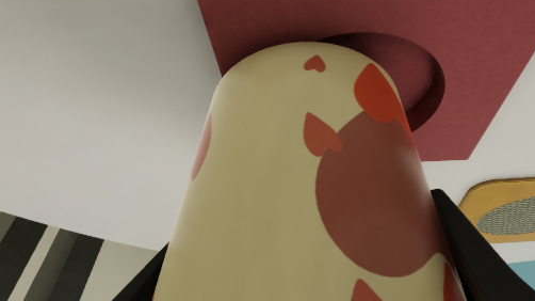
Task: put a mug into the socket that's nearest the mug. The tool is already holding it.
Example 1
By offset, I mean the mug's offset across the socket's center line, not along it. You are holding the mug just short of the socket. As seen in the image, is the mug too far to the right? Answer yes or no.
No
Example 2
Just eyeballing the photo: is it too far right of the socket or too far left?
It's too far left.
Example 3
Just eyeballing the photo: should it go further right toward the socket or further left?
It should go further right.
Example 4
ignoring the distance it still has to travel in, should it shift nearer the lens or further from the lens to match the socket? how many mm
further from the lens, 2 mm
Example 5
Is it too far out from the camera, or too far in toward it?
Too far in toward the camera, 2 mm.
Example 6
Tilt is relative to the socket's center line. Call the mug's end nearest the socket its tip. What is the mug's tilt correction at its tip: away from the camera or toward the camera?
The tip needs 2.9° toward the camera.
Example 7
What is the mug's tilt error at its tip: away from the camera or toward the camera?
The tip is off by 2.9° away from the camera.
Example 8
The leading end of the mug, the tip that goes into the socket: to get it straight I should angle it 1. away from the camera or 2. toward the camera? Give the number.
2
